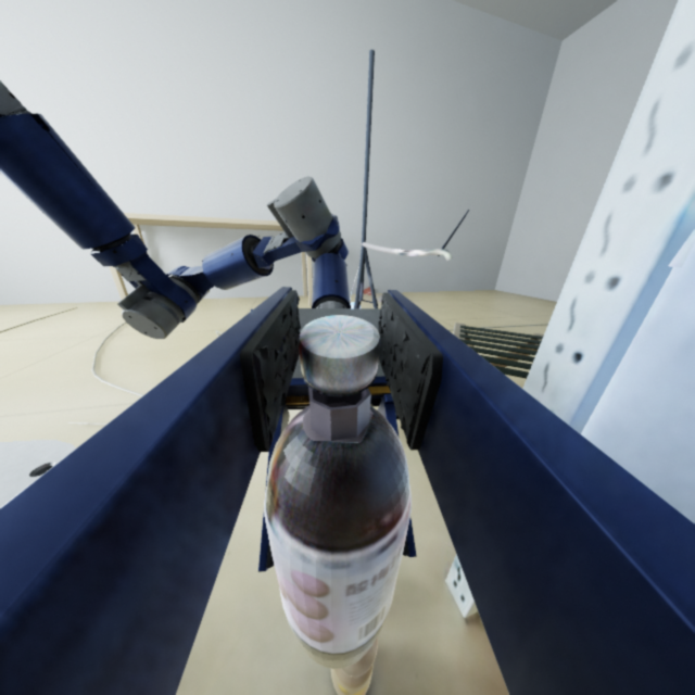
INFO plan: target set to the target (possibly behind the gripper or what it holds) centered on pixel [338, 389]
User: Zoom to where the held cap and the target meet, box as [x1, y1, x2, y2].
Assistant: [240, 300, 370, 430]
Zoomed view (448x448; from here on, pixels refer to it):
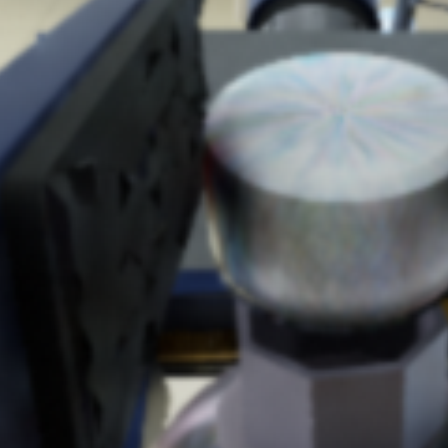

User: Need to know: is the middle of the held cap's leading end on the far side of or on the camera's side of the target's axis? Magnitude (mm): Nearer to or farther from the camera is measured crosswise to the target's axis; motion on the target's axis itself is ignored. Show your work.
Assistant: Leading end at [341, 236], target at [340, 309]
Gap along the axis ≈ 6.8 mm
Pushed straight on, it lands at [341, 283]
Its miss has a component of 25.9 px away from the camera
Scale that way ≈ 4.41 px/mm
Offset = 25.9 / 4.41 = 5.9 mm
Answer: Far side, 5.9 mm

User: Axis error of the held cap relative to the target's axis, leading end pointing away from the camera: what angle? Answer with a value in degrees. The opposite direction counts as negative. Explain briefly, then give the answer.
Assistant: Leading end at [341, 236]
10 mm back along its center line: [341, 171]
If it were straight, that would be at [342, 162]
The difference has a component of 7.3 px towards the camera
At about 3.36 px/mm, that's 7.3 / 3.36 = 2.2 mm
Its top leans asin(2.2 / 10) = 13° that way, so its leading end points away from the camera
Answer: +13
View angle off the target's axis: 56 deg
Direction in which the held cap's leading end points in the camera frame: [-0.02, 0.81, 0.58]
